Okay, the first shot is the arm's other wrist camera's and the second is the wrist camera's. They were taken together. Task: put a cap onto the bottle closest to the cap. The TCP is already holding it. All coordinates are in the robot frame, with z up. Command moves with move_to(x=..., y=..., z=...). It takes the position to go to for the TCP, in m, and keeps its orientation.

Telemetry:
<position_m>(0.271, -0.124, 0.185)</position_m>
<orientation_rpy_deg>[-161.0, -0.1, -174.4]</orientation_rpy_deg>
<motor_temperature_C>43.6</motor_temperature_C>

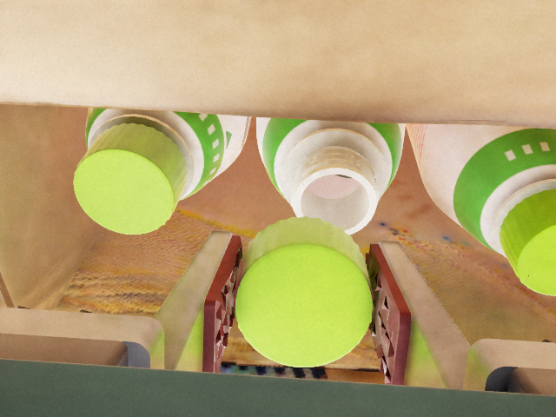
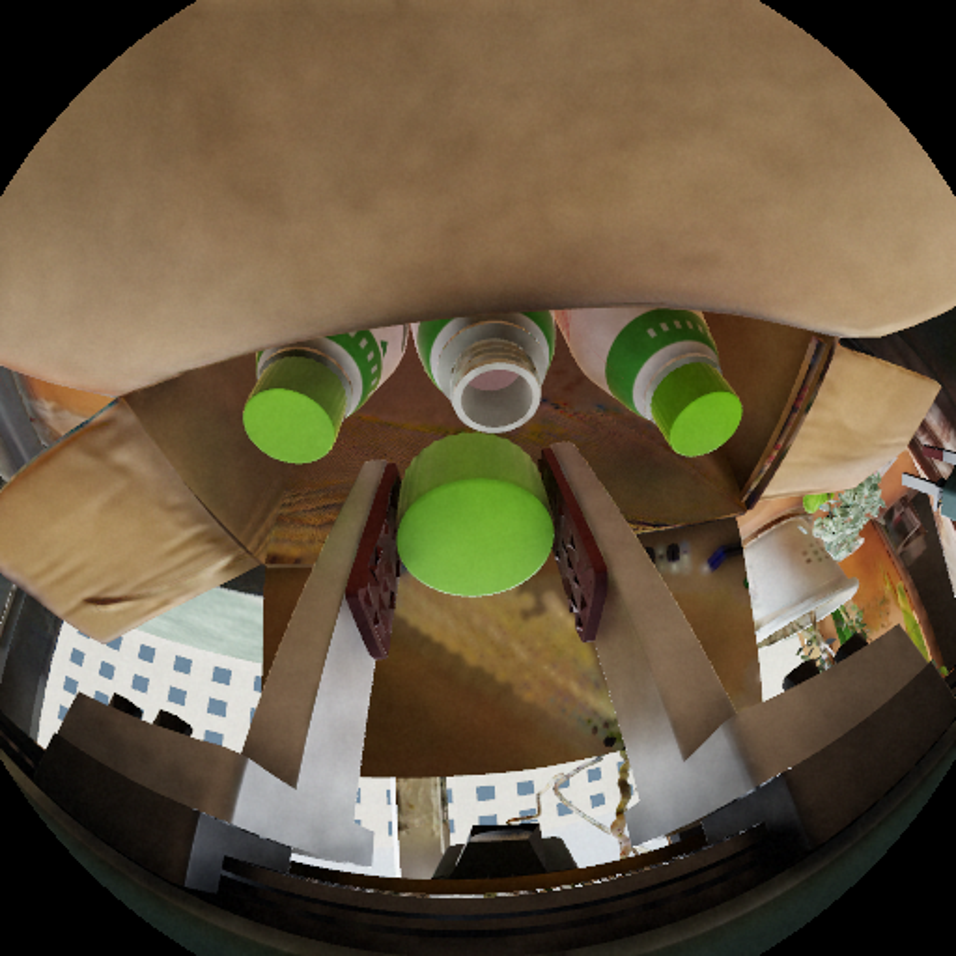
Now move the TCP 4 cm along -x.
move_to(x=0.231, y=-0.124, z=0.185)
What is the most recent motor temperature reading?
43.6 C
